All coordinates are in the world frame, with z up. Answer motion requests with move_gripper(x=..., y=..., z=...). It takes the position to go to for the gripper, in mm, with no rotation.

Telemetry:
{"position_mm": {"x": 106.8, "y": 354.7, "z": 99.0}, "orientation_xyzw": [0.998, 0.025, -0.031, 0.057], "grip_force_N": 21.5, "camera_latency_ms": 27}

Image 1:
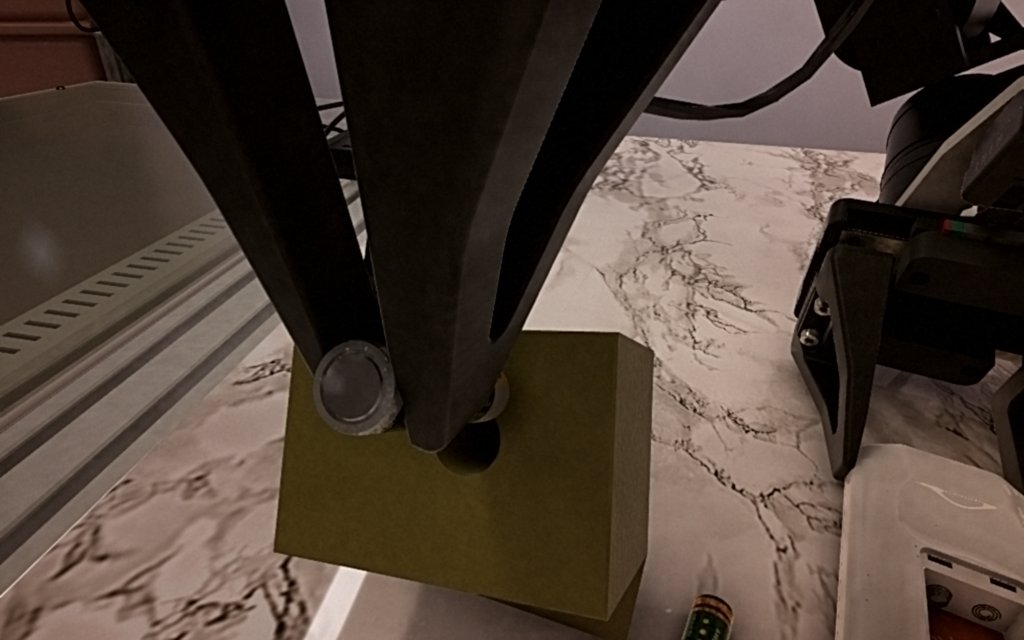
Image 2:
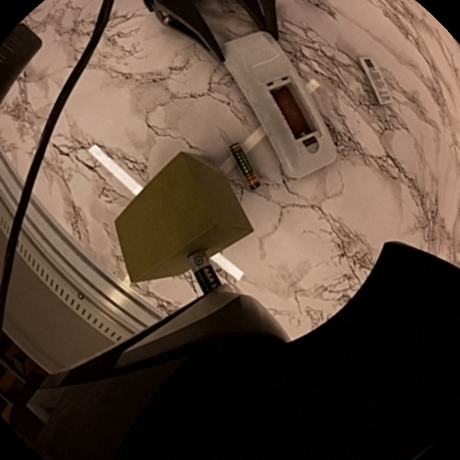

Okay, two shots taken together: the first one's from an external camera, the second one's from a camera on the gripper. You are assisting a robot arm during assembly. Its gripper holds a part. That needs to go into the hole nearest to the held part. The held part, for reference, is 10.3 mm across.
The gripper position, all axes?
{"x": 106.8, "y": 354.7, "z": 99.0}
